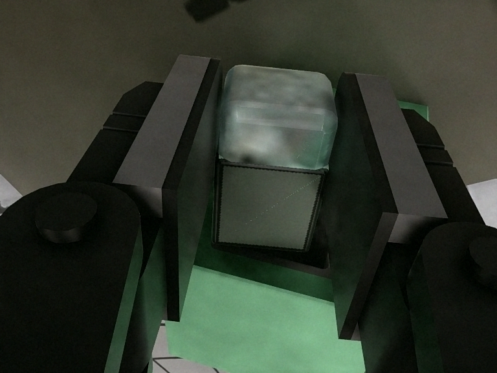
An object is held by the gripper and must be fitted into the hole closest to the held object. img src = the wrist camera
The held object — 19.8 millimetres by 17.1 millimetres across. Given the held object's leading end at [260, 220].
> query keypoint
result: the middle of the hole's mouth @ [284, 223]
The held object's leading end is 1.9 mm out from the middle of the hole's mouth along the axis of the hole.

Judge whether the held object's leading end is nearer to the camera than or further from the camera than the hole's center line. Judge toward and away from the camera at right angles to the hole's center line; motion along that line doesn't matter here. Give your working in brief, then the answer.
Leading end at [260, 220], hole at [284, 223]
Gap along the axis ≈ 1.9 mm
Pushed straight in, it lands at [260, 226]
Its miss has a component of 6.5 px nearer to the camera
Scale that way ≈ 3.35 px/mm
Offset = 6.5 / 3.35 = 1.9 mm
Answer: Nearer

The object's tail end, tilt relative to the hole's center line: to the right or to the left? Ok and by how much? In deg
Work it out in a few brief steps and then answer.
Leading end at [260, 220]
30 mm back along its center line: [279, 97]
If it were straight, that would be at [274, 98]
The difference has a component of 4.4 px to the right
At about 5.87 px/mm, that's 4.4 / 5.87 = 0.7 mm
Its tail end leans asin(0.7 / 30) = 1° that way, so its leading end points to the left
Answer: 1° right

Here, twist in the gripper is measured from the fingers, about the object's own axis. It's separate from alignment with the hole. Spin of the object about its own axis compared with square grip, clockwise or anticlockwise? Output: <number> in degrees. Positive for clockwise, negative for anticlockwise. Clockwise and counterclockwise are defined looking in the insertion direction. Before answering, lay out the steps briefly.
Across its leading end, its midline runs from [214, 216] to [306, 224]
Square in the fingers, that would run from [215, 215] to [306, 225]
So it's rolled about 2° anticlockwise
Answer: -2

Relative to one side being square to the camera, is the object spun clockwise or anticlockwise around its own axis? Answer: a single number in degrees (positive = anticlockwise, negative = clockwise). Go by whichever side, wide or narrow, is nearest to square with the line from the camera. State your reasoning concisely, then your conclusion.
Across its leading end, its midline runs from [214, 216] to [306, 224]
Square to the camera, that would run from [215, 213] to [306, 227]
So it's rolled about 5° anticlockwise
Answer: 5

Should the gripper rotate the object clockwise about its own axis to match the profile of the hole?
Yes

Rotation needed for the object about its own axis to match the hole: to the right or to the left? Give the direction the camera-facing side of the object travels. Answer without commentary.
Left

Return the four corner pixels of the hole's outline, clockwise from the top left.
[248, 184], [340, 205], [327, 270], [222, 243]

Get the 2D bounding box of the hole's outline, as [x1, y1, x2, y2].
[222, 184, 340, 270]

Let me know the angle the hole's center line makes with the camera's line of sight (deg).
44

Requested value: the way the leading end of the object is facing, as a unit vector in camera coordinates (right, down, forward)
[-0.09, 0.75, 0.66]

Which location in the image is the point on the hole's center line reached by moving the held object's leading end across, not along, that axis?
[285, 217]

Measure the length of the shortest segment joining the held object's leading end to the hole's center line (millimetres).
5.5
